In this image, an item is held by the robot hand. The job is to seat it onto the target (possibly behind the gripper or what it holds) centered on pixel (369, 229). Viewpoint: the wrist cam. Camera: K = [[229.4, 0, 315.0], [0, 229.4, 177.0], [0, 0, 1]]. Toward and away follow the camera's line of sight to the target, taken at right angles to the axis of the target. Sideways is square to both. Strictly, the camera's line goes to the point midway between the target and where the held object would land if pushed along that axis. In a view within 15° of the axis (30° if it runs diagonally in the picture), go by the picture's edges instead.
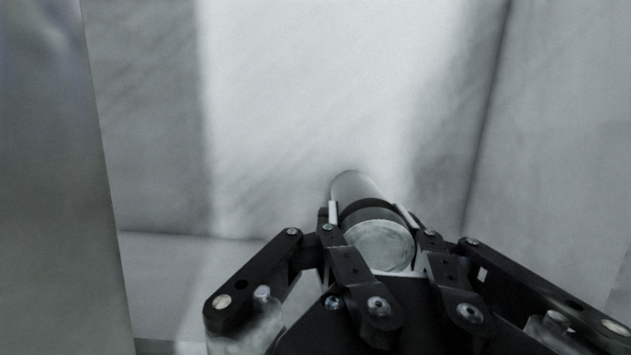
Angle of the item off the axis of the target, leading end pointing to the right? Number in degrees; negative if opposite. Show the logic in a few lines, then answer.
Leading end at (371,236)
10 mm back along its center line: (374,248)
If it were straight, that would be at (375,245)
The difference has a component of 1.8 px to the left
At about 1.85 px/mm, that's 1.8 / 1.85 = 1.0 mm
Its tail end leans asin(1.0 / 10) = 6° that way, so its leading end points to the right
Final answer: 6

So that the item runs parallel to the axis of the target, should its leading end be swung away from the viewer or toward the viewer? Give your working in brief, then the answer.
If it were straight, the item would be seen about 29° from end-on
It's seen about 39° from end-on
Its tail end leans 39 - 29 = 10° away from the viewer, so its leading end points toward the viewer
Final answer: Away

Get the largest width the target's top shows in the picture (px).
68 px

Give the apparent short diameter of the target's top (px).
61 px

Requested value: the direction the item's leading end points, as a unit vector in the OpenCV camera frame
[0.06, -0.40, 0.92]

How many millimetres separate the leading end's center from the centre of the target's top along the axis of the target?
4.8 mm

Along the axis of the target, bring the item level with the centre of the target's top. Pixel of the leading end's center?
(370,233)

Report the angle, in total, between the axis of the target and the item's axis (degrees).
11 degrees
